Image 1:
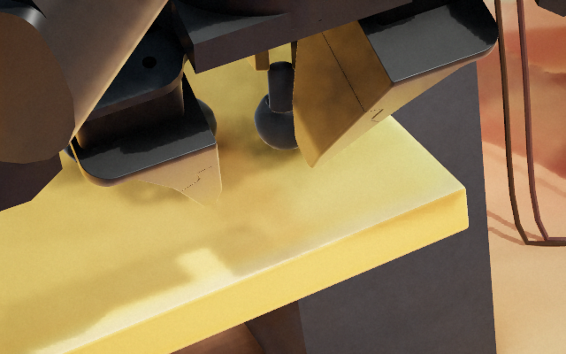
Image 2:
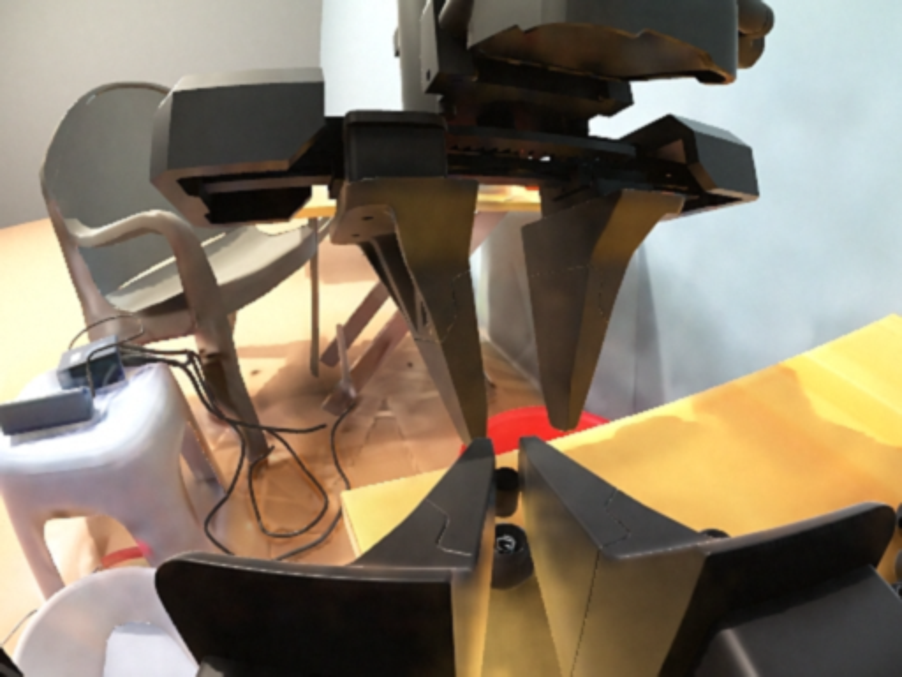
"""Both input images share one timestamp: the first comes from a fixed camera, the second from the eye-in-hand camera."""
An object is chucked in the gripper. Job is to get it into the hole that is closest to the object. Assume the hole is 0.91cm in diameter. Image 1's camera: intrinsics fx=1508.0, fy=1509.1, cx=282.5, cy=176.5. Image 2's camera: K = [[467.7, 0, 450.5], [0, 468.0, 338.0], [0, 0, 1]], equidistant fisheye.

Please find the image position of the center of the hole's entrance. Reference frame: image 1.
(281,98)
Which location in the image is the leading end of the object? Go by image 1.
(283,108)
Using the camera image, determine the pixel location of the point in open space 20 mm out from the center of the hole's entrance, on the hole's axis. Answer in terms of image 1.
(272,39)
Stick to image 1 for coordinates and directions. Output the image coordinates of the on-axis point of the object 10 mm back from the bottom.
(281,74)
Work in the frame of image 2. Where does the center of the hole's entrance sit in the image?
(506,538)
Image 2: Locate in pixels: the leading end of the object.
(502,506)
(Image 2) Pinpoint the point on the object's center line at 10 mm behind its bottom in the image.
(504,484)
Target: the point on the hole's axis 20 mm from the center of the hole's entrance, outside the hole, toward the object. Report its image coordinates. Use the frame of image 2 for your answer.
(517,481)
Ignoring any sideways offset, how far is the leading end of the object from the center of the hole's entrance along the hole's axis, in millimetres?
2.5 mm
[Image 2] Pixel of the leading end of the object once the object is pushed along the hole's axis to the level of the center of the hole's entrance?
(501,512)
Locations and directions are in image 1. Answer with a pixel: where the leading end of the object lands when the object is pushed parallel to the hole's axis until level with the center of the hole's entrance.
(284,115)
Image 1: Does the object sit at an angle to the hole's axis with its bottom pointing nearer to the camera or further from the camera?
nearer
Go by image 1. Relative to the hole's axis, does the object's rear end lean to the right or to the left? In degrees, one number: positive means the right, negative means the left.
+5.6
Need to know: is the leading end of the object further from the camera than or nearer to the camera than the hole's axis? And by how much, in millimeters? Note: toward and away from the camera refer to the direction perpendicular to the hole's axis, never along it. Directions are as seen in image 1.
nearer, 9.0 mm
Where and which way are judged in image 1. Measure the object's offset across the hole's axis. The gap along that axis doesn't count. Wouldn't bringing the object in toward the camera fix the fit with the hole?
No
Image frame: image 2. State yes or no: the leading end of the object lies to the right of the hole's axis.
no
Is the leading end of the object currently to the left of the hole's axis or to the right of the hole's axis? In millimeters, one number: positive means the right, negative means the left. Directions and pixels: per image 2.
-2.4
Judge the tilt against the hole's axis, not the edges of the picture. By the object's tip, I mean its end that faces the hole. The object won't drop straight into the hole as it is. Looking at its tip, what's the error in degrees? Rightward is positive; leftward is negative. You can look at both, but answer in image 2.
+2.3°
